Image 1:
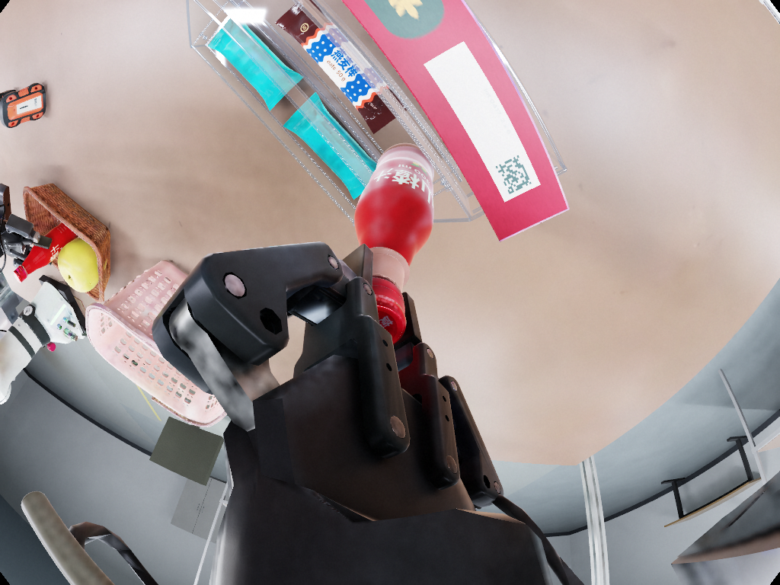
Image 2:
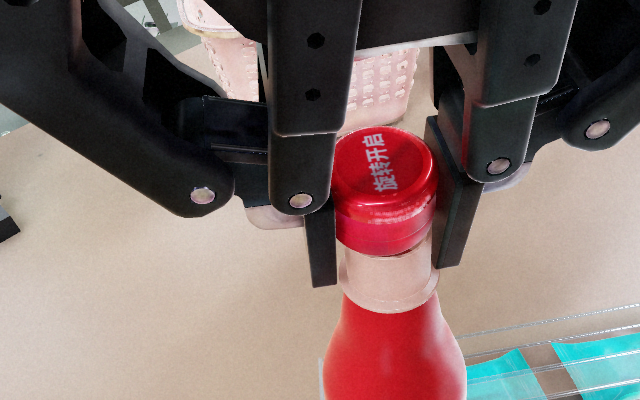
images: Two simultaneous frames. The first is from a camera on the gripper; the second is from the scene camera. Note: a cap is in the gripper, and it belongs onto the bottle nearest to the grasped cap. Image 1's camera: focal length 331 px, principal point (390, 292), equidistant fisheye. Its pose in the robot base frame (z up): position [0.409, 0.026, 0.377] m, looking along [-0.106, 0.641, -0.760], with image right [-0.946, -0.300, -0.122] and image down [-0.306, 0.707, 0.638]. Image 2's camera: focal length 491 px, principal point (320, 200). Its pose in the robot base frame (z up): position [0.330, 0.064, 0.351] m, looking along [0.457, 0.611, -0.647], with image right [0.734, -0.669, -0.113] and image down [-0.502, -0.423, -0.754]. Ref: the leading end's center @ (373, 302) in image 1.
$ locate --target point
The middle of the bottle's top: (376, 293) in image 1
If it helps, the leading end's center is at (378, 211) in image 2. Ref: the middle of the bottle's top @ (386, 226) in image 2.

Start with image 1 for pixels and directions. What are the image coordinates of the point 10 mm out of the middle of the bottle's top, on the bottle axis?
(372, 308)
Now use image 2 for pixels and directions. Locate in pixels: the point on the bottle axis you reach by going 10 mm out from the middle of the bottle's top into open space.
(385, 197)
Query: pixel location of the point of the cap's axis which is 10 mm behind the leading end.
(378, 187)
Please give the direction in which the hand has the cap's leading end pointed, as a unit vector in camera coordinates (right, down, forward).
[0.09, 0.62, 0.78]
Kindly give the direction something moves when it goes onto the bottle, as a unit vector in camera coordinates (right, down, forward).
[0.11, 0.75, 0.65]
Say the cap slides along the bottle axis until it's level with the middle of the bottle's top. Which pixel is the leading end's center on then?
(379, 221)
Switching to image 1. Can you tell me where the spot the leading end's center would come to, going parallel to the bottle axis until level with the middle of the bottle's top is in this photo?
(374, 297)
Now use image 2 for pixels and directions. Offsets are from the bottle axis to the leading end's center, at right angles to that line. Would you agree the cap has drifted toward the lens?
No
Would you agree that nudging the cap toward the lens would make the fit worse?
No
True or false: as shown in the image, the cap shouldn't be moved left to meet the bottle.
True
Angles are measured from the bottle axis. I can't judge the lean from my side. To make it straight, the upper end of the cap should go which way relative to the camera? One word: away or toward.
away
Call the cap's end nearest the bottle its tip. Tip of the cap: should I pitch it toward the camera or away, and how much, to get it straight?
Toward, 11°
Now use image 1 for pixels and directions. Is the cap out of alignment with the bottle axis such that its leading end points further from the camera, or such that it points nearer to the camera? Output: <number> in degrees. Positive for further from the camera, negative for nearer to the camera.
+9
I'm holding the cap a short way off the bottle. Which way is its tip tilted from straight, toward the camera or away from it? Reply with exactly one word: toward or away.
away
